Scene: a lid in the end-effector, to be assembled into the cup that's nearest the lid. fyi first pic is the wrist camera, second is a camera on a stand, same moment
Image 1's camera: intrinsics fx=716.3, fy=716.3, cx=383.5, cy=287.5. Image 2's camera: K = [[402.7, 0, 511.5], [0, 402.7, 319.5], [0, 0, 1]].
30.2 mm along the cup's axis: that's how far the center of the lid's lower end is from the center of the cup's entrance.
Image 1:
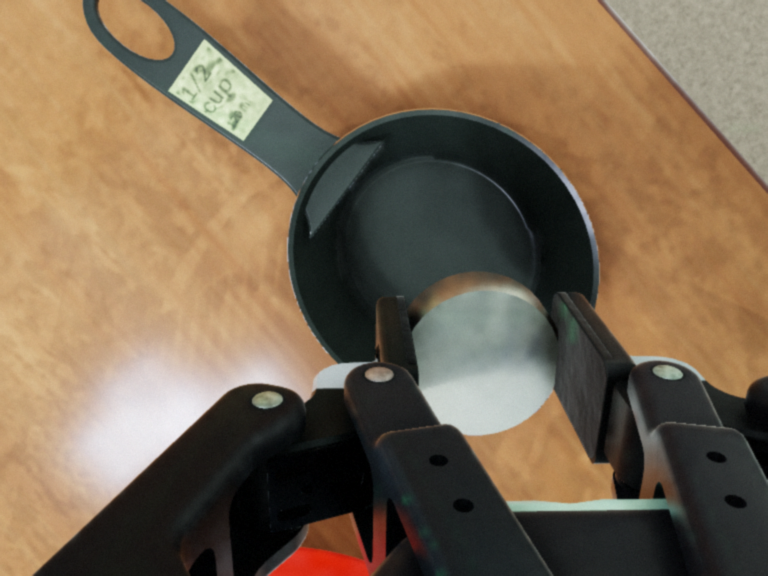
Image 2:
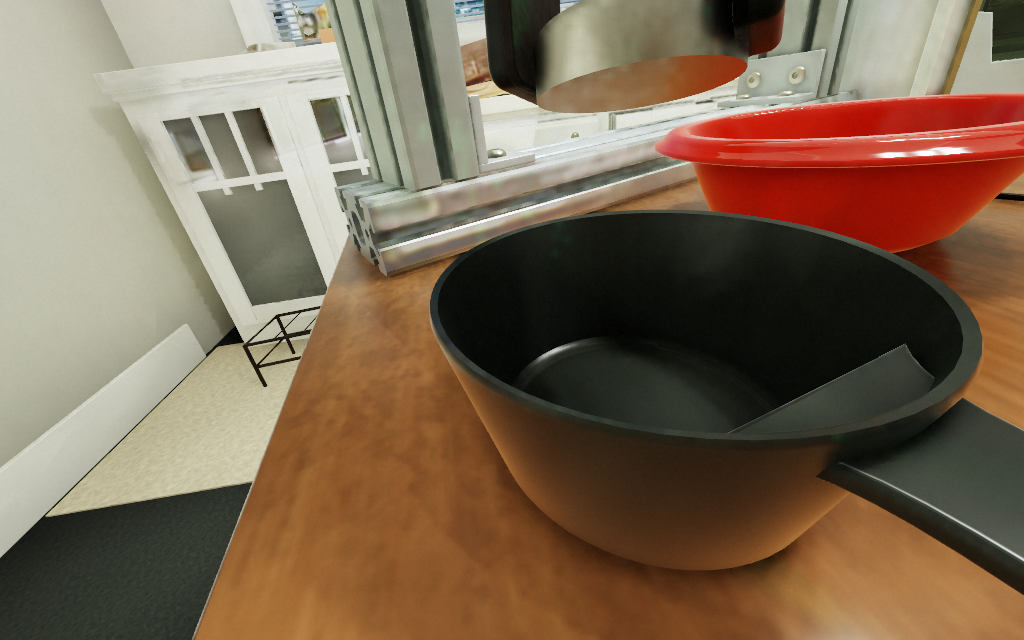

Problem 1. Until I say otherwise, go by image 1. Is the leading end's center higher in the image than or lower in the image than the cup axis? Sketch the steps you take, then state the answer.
Leading end at [473, 346], cup at [442, 264]
Gap along the axis ≈ 30.2 mm
Pushed straight in, it lands at [464, 323]
Its miss has a component of 58.4 px down in the image
Scale that way ≈ 3.53 px/mm
Offset = 58.4 / 3.53 = 16.5 mm
=> Lower
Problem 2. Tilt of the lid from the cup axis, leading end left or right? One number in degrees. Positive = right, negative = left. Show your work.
Leading end at [473, 346]
10 mm back along its center line: [480, 364]
If it were straight, that would be at [477, 356]
The difference has a component of 3.6 px right
At about 4.44 px/mm, that's 3.6 / 4.44 = 0.8 mm
Its tail end leans asin(0.8 / 10) = 5° that way, so its leading end points left
=> -5
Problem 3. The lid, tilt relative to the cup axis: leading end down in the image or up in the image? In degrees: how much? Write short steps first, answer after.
Leading end at [473, 346]
10 mm back along its center line: [480, 364]
If it were straight, that would be at [477, 356]
The difference has a component of 8.6 px down in the image
At about 4.31 px/mm, that's 8.6 / 4.31 = 2.0 mm
Its tail end leans asin(2.0 / 10) = 12° that way, so its leading end points up in the image
=> Up, 12 deg
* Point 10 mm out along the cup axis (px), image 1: [444, 268]
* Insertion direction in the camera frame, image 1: [0.04, -0.14, 0.99]
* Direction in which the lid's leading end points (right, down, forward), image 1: [-0.04, -0.33, 0.94]
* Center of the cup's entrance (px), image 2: [642, 270]
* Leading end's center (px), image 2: [634, 90]
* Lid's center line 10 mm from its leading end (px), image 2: [633, 30]
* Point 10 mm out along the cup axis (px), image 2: [644, 219]
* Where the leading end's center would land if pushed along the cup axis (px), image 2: [631, 240]
